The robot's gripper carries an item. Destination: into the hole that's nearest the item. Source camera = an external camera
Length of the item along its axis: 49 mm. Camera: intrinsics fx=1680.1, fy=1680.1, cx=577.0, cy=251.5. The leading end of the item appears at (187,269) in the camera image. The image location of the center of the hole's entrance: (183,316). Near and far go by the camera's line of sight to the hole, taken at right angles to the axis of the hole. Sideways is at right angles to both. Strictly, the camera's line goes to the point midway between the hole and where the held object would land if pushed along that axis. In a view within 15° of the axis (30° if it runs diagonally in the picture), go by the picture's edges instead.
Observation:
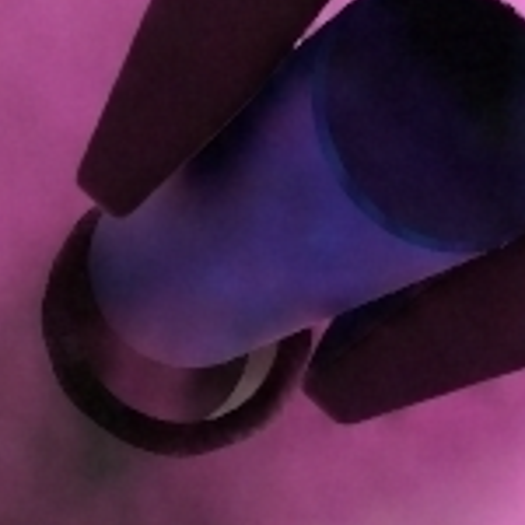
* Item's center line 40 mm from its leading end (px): (384,150)
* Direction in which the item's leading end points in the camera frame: [-0.49, 0.19, 0.85]
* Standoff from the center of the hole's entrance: 2 mm
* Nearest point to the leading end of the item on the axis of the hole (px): (190,312)
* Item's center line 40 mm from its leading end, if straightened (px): (399,142)
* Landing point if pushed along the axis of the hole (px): (180,273)

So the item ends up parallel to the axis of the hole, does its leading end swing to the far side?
No
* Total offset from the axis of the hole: 4 mm
